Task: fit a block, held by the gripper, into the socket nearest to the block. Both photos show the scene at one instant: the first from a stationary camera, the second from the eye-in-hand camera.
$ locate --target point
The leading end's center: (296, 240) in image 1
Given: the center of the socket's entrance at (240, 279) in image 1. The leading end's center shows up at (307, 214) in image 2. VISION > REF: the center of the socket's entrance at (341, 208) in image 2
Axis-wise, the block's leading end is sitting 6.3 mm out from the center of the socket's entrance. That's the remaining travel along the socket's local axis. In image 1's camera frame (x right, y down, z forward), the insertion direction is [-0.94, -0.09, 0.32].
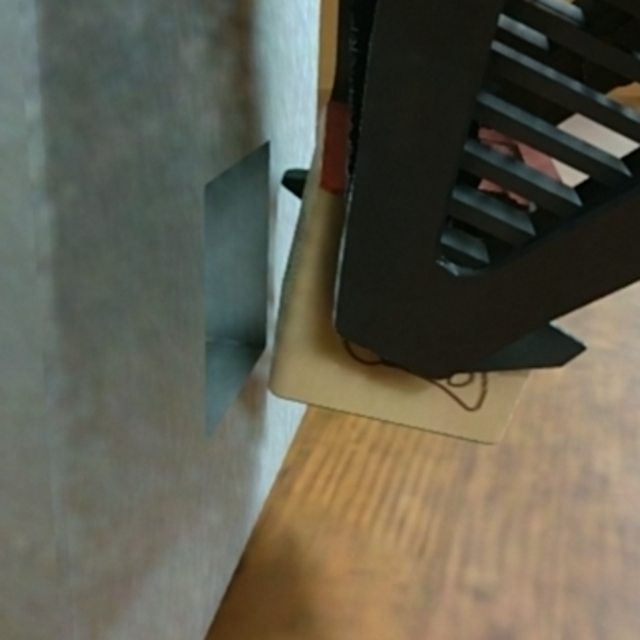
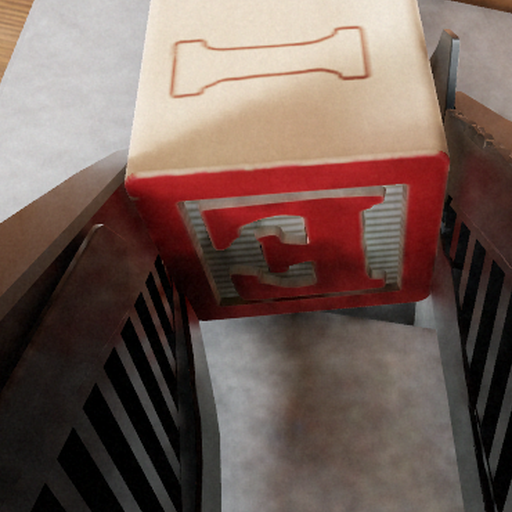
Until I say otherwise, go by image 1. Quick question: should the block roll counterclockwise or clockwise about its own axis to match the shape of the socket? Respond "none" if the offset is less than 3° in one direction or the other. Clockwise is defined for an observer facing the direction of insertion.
clockwise
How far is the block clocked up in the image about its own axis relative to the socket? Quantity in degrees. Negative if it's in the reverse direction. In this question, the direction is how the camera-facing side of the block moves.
-11
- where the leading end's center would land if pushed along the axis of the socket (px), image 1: (250, 237)
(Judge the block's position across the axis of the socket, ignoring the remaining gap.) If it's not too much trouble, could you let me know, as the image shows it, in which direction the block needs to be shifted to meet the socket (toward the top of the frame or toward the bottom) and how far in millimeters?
Toward the bottom of the frame, 6 mm
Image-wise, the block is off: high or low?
High
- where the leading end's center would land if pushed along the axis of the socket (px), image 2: (303, 230)
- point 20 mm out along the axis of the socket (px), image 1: (397, 293)
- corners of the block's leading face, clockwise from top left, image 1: (325, 97), (318, 185), (265, 396), (281, 279)
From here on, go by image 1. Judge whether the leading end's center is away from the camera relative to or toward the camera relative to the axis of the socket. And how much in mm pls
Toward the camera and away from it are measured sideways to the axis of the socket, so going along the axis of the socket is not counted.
away, 3 mm
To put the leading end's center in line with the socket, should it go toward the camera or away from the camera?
toward
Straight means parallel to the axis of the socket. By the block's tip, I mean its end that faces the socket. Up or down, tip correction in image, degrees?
Down 7°
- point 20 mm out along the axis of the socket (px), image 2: (361, 147)
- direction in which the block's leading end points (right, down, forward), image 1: [-0.97, -0.21, 0.09]
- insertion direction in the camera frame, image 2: [-0.17, 0.40, 0.90]
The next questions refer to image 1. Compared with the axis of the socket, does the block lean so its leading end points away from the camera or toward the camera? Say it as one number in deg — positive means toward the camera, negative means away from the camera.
14
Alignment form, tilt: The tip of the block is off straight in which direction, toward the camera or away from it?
The tip is off straight by 14° toward the camera.
